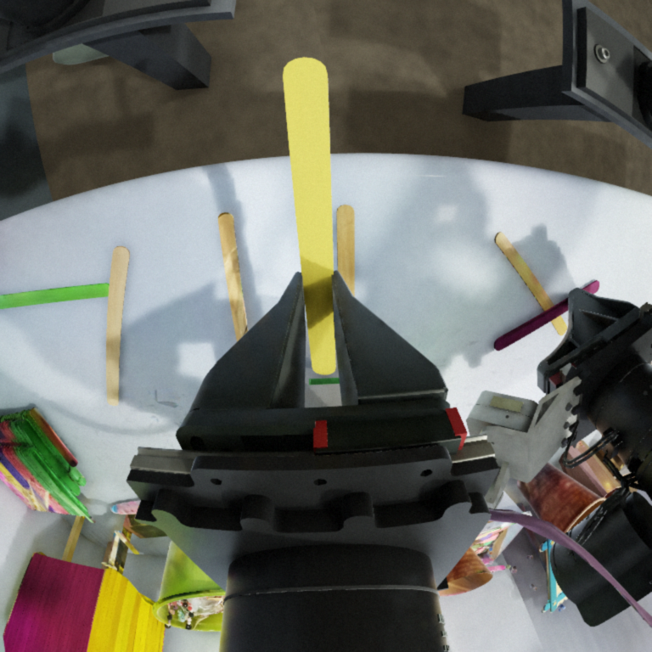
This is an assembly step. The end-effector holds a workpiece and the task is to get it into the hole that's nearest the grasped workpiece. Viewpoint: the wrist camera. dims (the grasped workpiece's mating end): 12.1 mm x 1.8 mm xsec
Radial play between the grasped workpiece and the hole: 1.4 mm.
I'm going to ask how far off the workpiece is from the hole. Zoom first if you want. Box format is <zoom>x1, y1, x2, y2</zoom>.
<zoom>260, 290, 380, 410</zoom>
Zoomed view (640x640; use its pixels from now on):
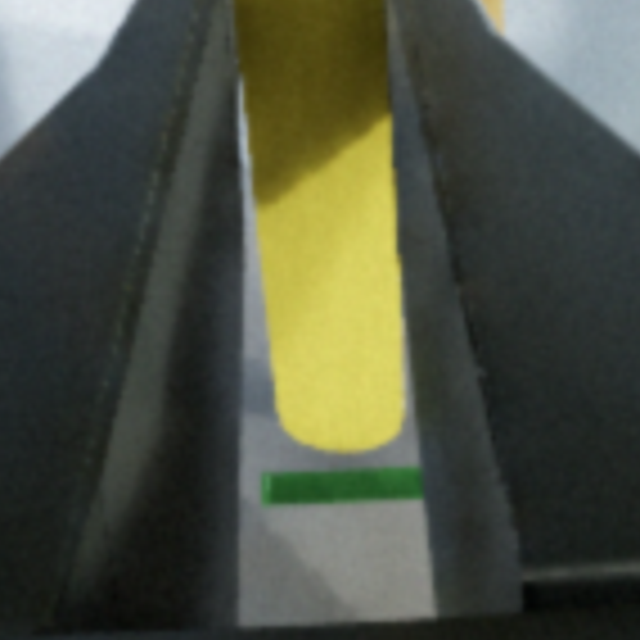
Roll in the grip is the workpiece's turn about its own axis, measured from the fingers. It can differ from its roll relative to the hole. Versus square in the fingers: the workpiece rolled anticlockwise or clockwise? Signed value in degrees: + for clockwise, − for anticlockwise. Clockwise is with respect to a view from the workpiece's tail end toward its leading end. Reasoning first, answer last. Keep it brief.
Across its leading end, its midline runs from (300, 445) to (391, 444)
Square in the fingers, that would run from (300, 447) to (390, 442)
So it's rolled about 3° clockwise
So: 3
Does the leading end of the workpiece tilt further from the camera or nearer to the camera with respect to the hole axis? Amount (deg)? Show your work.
Leading end at (345, 445)
30 mm back along its center line: (327, 189)
If it were straight, that would be at (334, 163)
The difference has a component of 22.5 px nearer to the camera
At about 5.63 px/mm, that's 22.5 / 5.63 = 4.0 mm
Its tail end leans asin(4.0 / 30) = 8° that way, so its leading end points further from the camera
So: further, 8°
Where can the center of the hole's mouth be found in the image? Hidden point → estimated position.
(346, 486)
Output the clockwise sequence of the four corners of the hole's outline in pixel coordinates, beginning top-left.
(269, 474), (422, 467), (425, 497), (269, 504)
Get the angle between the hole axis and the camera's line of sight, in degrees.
52°
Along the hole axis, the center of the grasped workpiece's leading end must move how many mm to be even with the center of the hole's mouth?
4.8 mm
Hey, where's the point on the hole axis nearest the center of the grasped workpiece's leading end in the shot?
(345, 445)
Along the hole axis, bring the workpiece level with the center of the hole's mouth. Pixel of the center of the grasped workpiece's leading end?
(347, 485)
